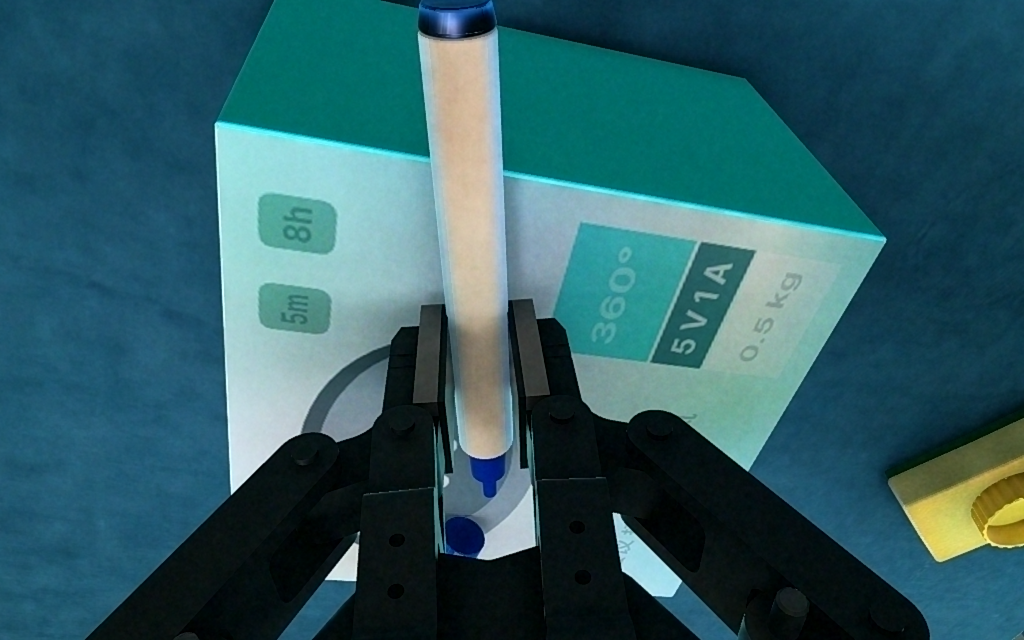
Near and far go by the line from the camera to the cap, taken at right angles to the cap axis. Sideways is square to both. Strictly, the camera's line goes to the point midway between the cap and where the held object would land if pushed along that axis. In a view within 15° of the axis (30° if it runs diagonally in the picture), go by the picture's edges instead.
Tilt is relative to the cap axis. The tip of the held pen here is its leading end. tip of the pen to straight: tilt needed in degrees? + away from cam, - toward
-9°
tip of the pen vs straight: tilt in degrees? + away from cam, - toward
+9°
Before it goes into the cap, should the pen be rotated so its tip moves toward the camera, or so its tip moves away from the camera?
It should be rotated so its tip moves toward the camera.
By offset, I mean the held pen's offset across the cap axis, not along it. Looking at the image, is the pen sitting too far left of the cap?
No
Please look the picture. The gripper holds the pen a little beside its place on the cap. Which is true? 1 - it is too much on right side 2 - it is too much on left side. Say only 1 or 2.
1
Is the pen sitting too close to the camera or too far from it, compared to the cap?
Too close
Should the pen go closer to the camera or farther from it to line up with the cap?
Farther
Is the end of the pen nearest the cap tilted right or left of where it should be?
right
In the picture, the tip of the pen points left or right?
right
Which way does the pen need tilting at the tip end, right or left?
Left
